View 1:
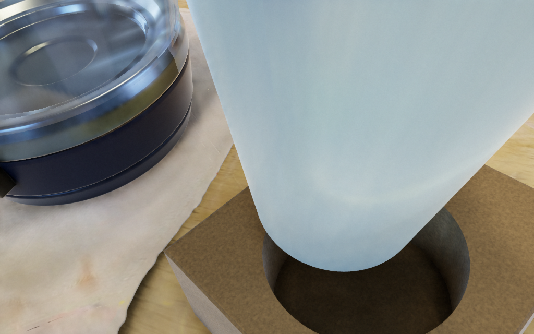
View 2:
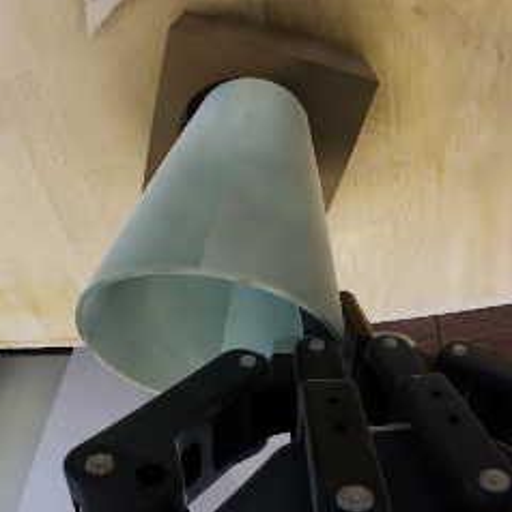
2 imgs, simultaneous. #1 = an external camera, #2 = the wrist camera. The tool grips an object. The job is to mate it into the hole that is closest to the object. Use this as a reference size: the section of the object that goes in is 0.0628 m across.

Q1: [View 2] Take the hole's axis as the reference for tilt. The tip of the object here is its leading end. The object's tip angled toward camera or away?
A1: toward
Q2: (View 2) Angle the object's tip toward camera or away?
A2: away
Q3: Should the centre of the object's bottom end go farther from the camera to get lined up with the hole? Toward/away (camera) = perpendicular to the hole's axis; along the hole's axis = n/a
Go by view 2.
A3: yes
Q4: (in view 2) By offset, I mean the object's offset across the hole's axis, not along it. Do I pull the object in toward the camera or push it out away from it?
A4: Push it out away from the camera, 13.5 mm.
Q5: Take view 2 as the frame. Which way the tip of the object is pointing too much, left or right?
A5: It points too much to the right.
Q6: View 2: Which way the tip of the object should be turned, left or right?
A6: It should be turned to the left.
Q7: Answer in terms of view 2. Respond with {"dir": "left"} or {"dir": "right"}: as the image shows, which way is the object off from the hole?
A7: {"dir": "right"}
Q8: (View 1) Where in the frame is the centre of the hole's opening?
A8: (361, 246)
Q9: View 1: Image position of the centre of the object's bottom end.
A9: (336, 196)
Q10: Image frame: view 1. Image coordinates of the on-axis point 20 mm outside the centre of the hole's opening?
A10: (363, 208)
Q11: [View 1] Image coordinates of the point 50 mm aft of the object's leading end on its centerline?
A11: (358, 89)
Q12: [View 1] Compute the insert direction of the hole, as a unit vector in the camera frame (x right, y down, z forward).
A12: [0.12, 0.69, 0.71]
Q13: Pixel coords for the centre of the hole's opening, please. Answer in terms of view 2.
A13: (240, 138)
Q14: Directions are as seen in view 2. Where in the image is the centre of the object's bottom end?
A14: (252, 125)
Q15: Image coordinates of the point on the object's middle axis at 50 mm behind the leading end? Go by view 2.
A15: (239, 192)
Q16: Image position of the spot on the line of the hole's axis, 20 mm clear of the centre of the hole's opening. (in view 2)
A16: (238, 155)
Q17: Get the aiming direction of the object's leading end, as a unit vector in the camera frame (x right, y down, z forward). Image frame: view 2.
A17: [0.13, -0.73, 0.67]
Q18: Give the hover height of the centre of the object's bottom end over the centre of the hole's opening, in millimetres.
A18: 11.8 mm
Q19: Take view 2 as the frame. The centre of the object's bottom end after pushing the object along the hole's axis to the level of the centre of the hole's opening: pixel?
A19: (253, 116)
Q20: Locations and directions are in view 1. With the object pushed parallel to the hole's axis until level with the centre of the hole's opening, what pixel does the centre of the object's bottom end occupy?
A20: (336, 217)
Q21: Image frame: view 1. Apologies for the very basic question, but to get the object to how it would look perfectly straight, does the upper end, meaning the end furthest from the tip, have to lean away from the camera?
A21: Yes
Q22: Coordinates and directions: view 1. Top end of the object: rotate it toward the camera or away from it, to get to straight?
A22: Away
